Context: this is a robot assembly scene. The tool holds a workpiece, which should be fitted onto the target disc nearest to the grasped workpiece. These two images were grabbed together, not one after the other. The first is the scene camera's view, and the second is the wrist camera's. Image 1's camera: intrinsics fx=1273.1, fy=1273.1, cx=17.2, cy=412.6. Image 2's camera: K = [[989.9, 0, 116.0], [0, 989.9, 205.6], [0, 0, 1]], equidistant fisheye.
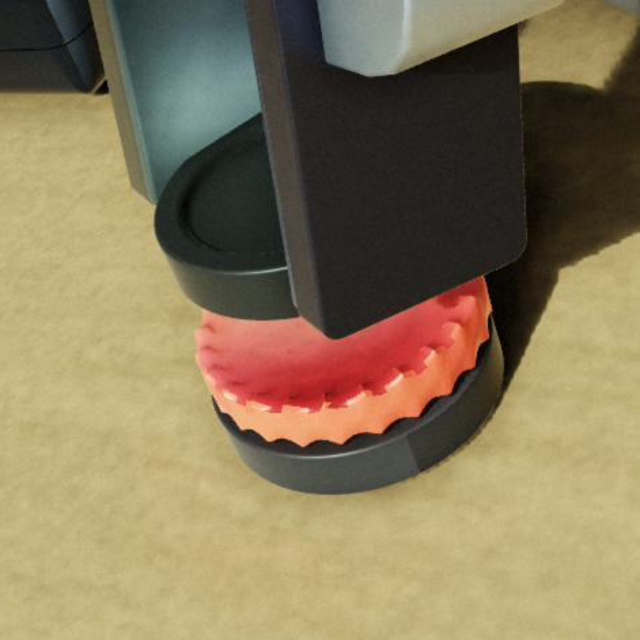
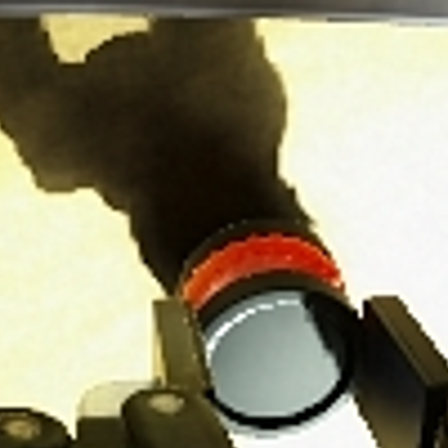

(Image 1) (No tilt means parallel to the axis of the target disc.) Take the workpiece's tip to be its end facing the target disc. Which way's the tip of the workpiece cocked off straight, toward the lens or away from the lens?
Toward

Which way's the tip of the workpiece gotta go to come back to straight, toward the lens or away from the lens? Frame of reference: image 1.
Away

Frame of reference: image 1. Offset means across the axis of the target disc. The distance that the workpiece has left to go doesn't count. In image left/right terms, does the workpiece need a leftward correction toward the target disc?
Yes

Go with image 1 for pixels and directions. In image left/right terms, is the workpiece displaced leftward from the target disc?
No

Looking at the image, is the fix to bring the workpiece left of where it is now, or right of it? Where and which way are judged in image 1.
The fix is to bring it left.

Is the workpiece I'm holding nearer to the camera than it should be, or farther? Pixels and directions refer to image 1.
It's farther than it should be.

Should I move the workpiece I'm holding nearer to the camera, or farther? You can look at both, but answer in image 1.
I should move it nearer.

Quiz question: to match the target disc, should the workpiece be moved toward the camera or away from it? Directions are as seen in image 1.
Toward it
